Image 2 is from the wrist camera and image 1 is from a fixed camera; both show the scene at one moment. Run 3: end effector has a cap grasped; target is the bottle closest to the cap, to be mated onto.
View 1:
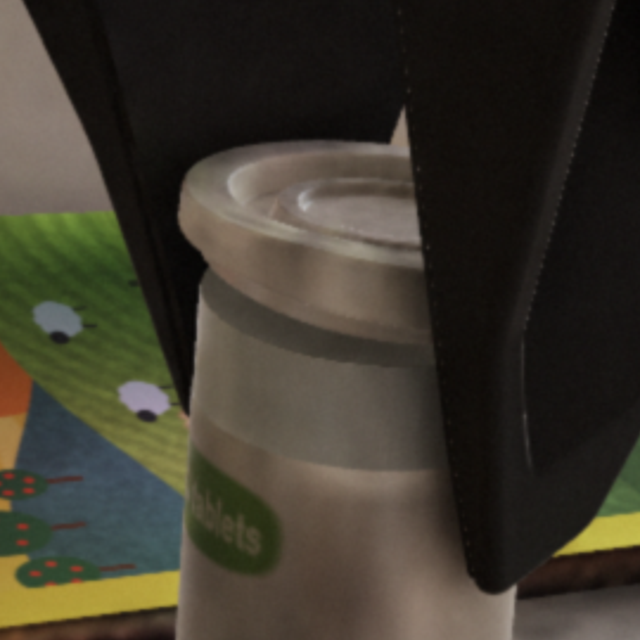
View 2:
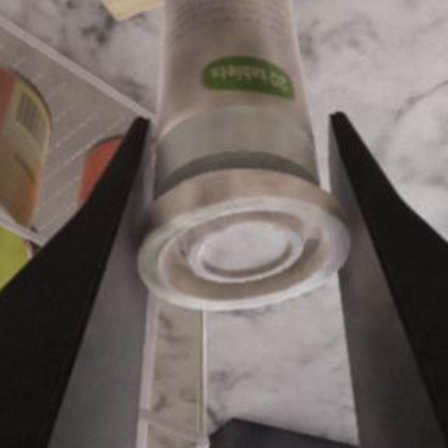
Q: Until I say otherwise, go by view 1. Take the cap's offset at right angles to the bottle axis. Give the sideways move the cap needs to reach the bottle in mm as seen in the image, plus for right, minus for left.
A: -1 mm

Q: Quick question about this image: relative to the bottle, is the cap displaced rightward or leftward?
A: It's displaced rightward.

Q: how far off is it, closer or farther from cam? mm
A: farther, 2 mm

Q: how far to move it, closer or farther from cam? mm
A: closer, 2 mm

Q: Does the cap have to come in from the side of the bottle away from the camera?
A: Yes

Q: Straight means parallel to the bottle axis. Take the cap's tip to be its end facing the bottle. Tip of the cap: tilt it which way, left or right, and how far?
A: 3° to the right
